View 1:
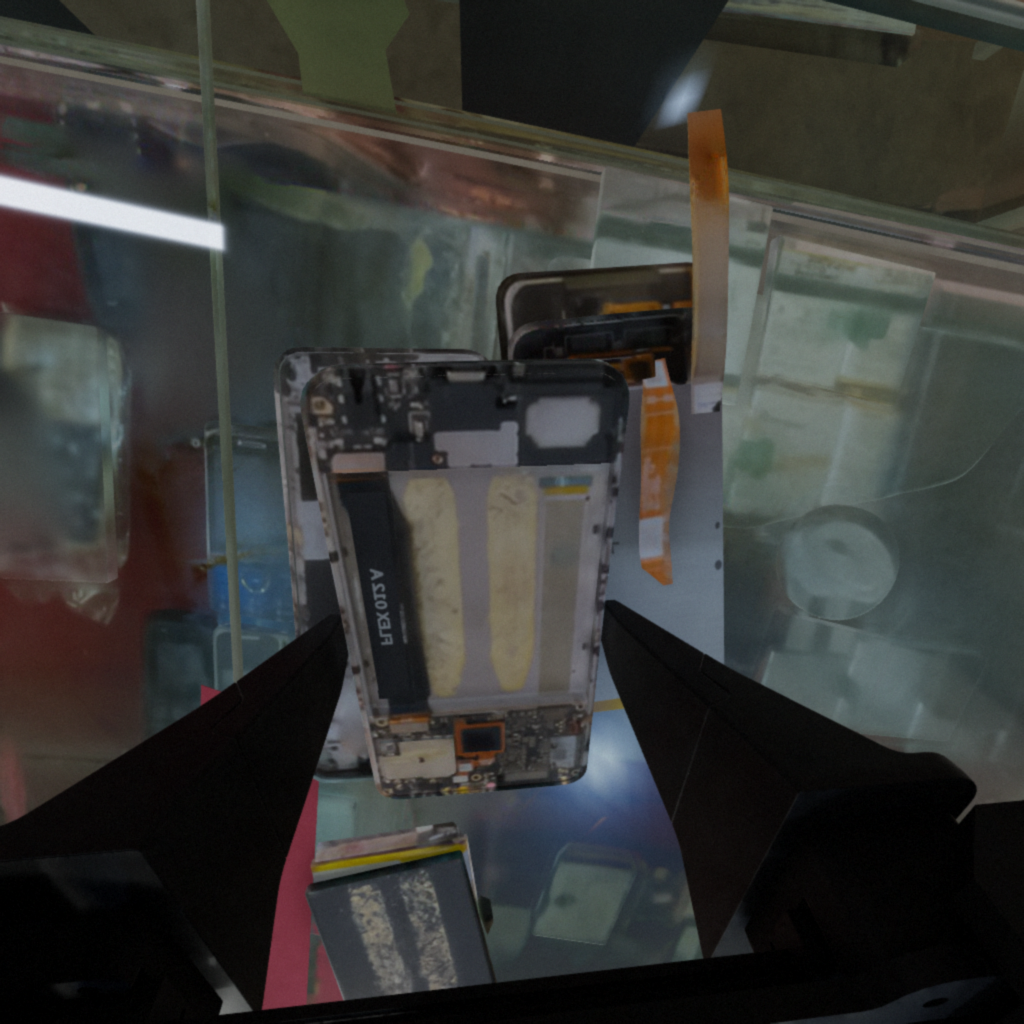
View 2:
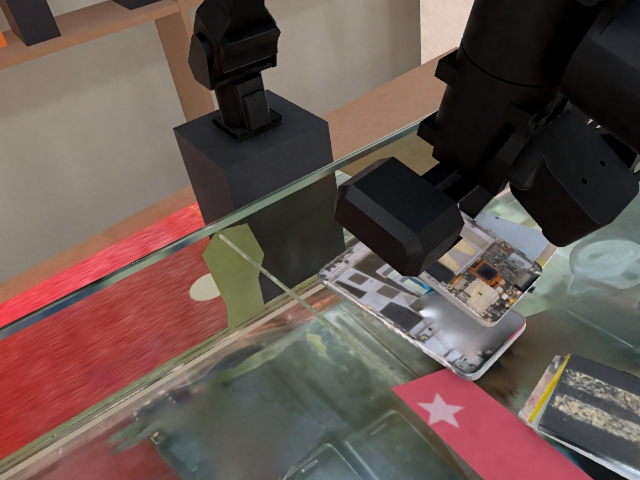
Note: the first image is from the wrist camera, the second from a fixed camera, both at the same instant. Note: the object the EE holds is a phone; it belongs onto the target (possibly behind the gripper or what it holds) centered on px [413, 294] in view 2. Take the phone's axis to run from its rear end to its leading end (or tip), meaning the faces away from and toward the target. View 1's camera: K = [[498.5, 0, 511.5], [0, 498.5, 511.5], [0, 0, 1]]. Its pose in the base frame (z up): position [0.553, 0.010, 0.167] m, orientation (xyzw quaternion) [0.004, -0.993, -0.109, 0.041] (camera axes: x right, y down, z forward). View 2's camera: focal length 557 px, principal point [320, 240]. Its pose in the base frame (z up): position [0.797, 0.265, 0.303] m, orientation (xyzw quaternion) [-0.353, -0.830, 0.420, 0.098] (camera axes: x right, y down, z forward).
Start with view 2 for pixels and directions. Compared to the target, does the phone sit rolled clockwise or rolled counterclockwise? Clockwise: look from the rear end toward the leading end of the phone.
counterclockwise

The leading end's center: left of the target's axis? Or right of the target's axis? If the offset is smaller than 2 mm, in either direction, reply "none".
right

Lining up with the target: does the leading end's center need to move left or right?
left

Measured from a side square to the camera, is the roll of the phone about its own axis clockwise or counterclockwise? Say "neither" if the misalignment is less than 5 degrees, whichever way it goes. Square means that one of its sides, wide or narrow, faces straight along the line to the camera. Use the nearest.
clockwise

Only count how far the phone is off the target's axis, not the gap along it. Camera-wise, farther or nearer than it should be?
Farther

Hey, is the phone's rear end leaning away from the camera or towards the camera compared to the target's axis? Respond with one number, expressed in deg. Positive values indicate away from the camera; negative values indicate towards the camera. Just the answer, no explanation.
-9

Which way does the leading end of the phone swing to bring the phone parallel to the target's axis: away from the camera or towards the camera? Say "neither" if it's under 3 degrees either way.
towards
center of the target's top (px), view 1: [393, 584]
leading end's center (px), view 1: [476, 617]
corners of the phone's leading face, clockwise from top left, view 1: [296, 362], [625, 357], [581, 766], [381, 784]
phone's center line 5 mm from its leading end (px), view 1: [477, 630]
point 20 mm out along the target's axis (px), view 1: [382, 609]
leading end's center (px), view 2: [435, 242]
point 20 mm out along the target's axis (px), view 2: [413, 274]
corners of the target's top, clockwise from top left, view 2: [311, 273], [370, 231], [533, 318], [473, 380]
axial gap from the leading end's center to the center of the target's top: 31.2 mm
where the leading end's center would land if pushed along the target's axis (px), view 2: [435, 273]
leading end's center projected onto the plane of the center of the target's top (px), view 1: [475, 578]

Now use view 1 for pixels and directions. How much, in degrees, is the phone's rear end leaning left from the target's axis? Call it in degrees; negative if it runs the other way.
-4

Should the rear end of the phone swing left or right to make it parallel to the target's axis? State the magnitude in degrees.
left, 4 degrees
